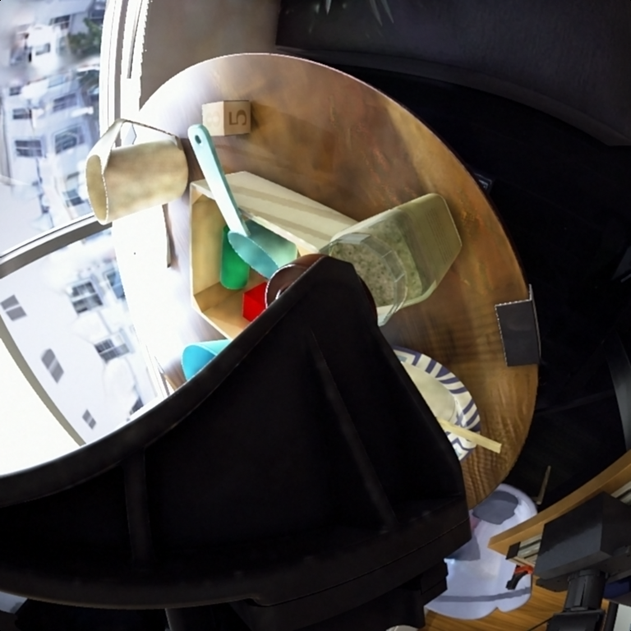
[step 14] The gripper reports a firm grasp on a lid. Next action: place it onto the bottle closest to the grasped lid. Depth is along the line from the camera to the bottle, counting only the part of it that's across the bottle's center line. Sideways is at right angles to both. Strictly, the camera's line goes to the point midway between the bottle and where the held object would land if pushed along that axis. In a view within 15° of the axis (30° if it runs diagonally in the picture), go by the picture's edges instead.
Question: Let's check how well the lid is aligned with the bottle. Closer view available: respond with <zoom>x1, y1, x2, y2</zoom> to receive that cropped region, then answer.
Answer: <zoom>250, 190, 450, 390</zoom>
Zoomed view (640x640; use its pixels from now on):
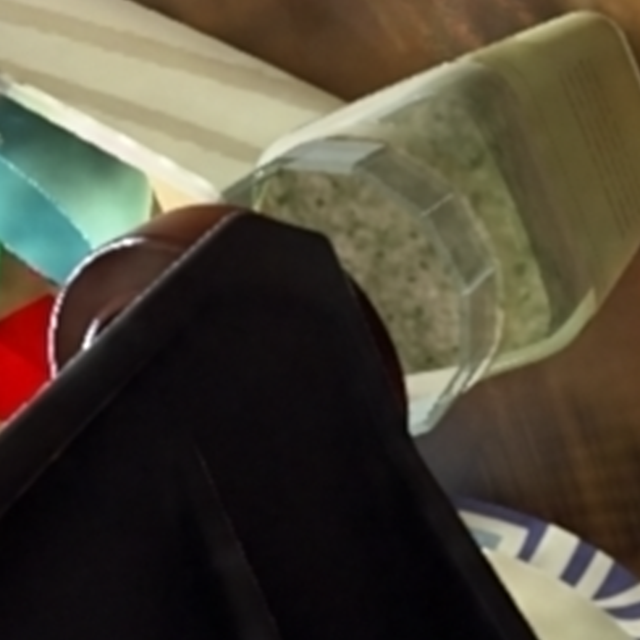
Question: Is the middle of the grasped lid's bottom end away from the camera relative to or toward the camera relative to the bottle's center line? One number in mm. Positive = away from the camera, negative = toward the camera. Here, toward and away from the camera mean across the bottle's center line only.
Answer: 9.9
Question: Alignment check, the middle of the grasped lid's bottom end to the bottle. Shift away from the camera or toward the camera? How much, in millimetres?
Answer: toward, 9.9 mm
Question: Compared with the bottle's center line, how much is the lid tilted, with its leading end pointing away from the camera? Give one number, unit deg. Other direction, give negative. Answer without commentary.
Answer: -1
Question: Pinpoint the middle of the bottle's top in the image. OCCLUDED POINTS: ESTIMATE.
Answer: (325, 309)
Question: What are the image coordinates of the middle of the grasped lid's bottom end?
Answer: (245, 375)
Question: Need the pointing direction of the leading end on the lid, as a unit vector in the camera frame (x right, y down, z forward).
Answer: [0.58, -0.45, 0.68]
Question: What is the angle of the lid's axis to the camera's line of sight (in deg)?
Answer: 45°
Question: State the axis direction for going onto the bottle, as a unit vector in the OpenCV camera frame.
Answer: [0.57, -0.44, 0.69]
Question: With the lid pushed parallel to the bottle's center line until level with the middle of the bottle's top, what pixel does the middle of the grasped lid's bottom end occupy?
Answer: (279, 349)
